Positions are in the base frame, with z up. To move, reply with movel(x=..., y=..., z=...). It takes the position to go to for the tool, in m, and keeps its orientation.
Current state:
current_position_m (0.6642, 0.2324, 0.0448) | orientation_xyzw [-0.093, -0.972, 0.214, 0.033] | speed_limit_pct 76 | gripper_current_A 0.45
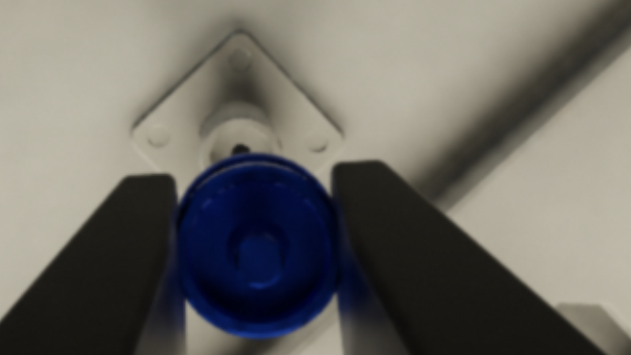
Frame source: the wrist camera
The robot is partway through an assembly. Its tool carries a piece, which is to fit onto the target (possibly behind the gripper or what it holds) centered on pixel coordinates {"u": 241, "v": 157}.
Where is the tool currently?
(0.6642, 0.2324, 0.0448)
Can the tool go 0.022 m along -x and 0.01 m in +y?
movel(x=0.6422, y=0.2424, z=0.0448)
